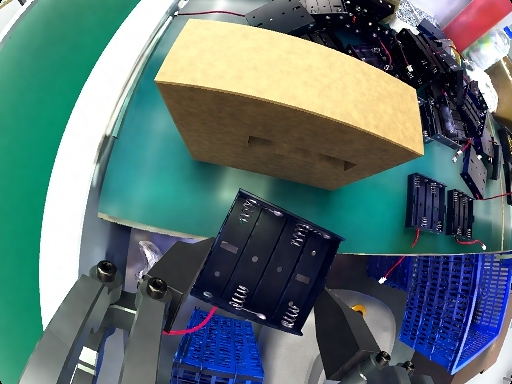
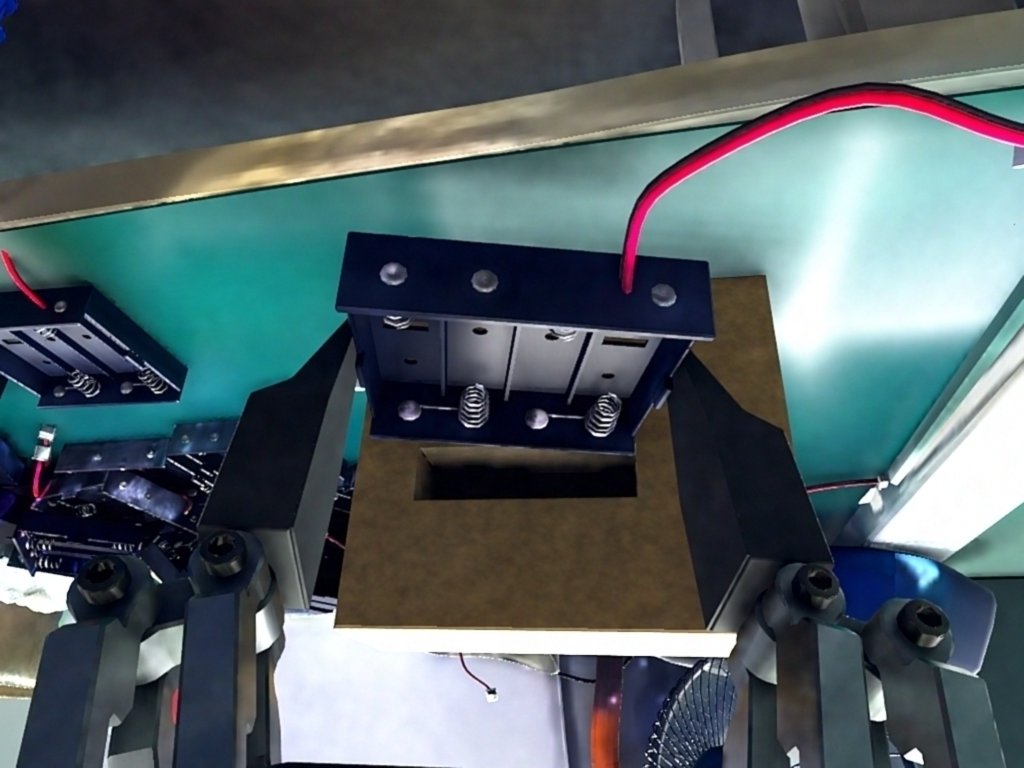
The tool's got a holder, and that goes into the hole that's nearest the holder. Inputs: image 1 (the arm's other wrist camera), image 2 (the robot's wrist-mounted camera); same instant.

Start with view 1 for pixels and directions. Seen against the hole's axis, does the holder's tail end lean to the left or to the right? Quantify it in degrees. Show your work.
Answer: Leading end at (292, 215)
50 mm back along its center line: (253, 300)
If it were straight, that would be at (274, 305)
The difference has a component of 20.8 px to the left
At about 1.89 px/mm, that's 20.8 / 1.89 = 11.0 mm
Its tail end leans asin(11.0 / 50) = 13° that way, so its leading end points to the right
=> Left, 13°
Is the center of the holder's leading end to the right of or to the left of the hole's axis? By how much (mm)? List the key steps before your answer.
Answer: Leading end at (292, 215), hole at (302, 154)
Gap along the axis ≈ 34.7 mm
Pushed straight in, it lands at (302, 154)
Its miss has a component of 0.7 px to the left
Scale that way ≈ 1.75 px/mm
Offset = 0.7 / 1.75 = 0.4 mm
=> Left, 0.4 mm
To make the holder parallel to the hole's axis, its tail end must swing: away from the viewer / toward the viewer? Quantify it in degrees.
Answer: Away, 6°
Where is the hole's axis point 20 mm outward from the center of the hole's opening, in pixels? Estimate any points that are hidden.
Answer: (297, 188)
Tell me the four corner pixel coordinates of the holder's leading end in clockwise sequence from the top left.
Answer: (240, 186), (346, 237), (333, 237), (238, 192)
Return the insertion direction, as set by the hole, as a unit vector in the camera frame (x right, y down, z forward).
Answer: [0.19, -0.97, 0.17]
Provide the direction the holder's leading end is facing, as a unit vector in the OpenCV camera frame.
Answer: [0.42, -0.88, 0.22]
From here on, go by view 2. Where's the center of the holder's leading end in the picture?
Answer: (504, 418)
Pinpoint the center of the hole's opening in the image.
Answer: (523, 471)
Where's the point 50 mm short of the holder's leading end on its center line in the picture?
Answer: (524, 309)
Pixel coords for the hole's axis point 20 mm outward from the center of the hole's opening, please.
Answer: (512, 443)
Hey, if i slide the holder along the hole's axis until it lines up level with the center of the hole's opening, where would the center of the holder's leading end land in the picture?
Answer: (524, 469)
